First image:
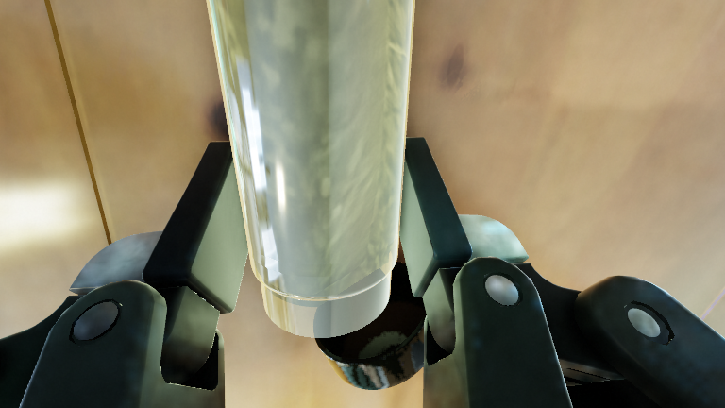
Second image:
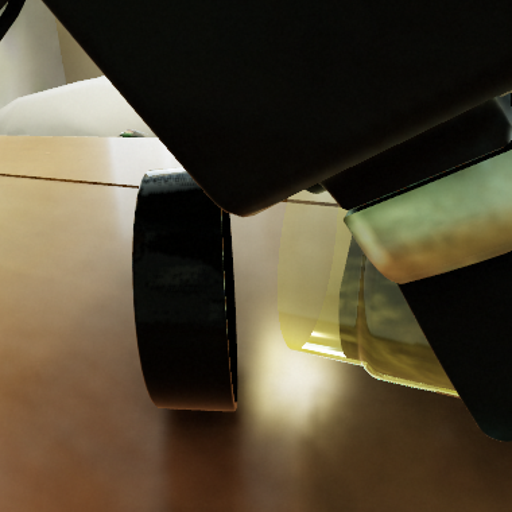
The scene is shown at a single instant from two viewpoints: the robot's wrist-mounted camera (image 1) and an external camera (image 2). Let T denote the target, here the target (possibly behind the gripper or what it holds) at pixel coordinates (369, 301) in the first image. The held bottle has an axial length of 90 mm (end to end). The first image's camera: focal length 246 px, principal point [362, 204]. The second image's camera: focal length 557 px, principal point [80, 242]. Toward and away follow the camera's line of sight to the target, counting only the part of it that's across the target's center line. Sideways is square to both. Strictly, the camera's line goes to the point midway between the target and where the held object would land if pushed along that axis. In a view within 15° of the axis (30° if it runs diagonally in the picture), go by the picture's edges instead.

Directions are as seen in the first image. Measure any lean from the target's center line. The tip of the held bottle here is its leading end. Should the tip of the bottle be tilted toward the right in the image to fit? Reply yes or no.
yes
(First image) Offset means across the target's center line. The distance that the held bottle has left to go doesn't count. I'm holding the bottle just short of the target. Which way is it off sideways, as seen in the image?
Left.
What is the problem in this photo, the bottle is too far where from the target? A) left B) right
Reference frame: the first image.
A
